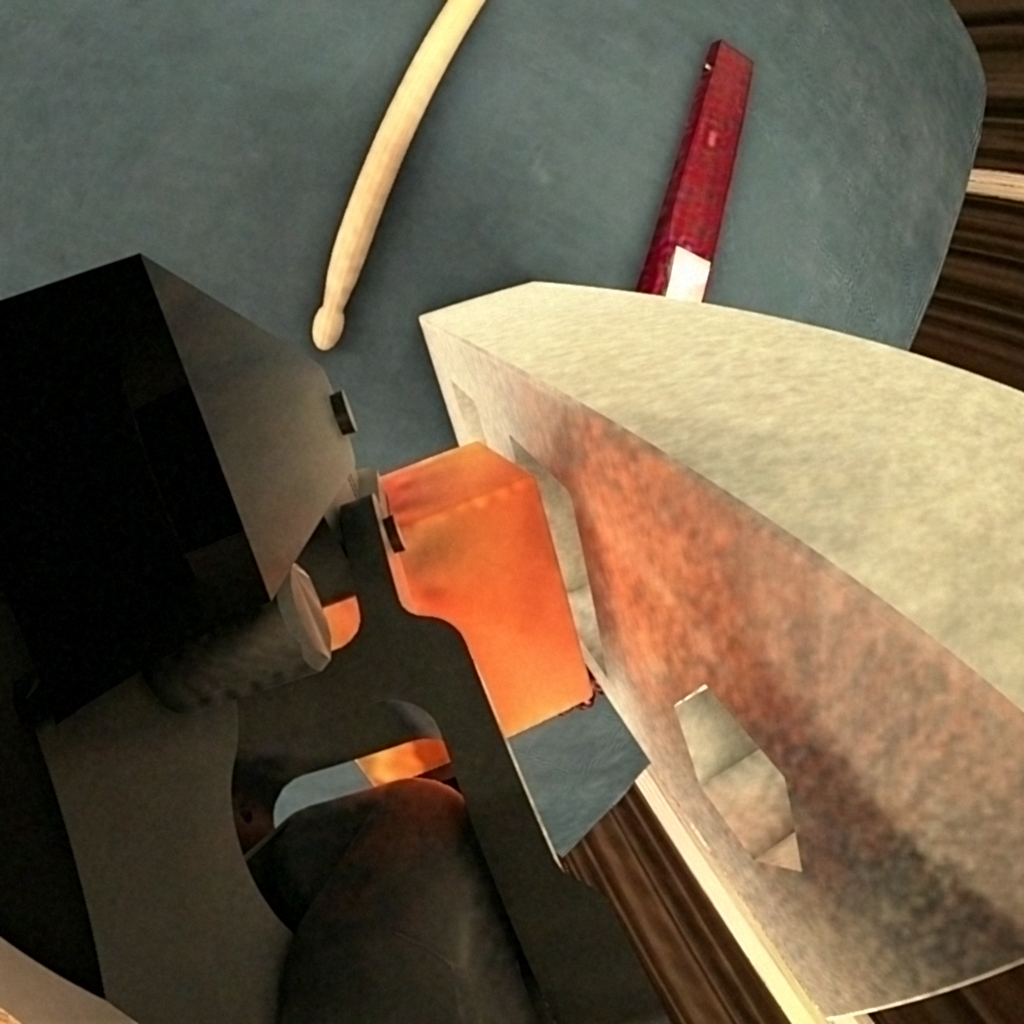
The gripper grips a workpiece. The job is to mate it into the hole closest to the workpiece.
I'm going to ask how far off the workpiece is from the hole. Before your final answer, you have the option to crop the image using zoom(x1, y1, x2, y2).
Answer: zoom(310, 350, 780, 820)
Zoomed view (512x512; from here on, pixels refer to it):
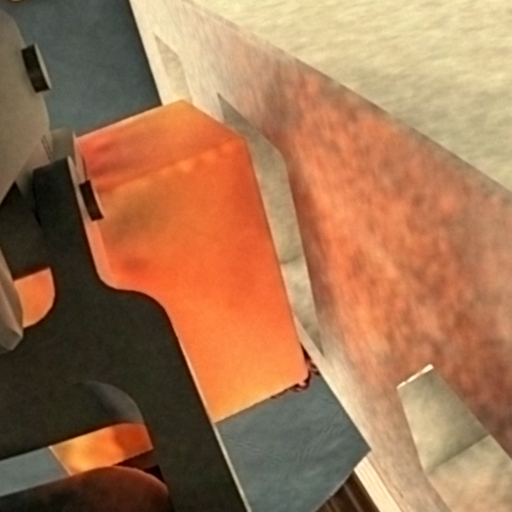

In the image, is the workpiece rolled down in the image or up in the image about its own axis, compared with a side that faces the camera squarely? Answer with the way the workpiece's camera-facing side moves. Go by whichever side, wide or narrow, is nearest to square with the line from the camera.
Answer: down

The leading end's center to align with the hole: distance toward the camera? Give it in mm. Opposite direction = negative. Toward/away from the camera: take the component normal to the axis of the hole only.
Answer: -15.0

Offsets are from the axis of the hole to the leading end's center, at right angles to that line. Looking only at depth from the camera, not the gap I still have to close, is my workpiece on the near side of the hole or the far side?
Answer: It's on the near side.

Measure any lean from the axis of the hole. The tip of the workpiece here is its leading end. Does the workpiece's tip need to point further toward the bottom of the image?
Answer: Yes

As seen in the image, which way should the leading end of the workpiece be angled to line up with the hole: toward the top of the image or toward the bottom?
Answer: bottom

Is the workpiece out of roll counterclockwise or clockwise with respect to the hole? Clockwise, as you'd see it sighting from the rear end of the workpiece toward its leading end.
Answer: counterclockwise

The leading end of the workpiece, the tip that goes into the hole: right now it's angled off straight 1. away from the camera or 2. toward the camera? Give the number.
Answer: 1

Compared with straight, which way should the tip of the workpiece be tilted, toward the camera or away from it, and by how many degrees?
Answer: Toward the camera, 5°

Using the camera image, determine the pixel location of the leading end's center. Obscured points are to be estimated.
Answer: [248, 235]

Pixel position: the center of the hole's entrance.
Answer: [272, 227]

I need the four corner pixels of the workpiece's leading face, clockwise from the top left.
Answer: [184, 96], [250, 133], [313, 376], [246, 298]

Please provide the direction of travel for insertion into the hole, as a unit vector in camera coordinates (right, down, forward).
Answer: [0.92, -0.36, 0.16]

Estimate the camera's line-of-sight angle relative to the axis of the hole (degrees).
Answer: 78 deg

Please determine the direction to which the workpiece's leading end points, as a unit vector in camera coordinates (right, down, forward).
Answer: [0.90, -0.38, 0.24]

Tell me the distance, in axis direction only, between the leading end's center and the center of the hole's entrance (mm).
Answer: 8.8 mm

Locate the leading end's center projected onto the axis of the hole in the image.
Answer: [239, 241]
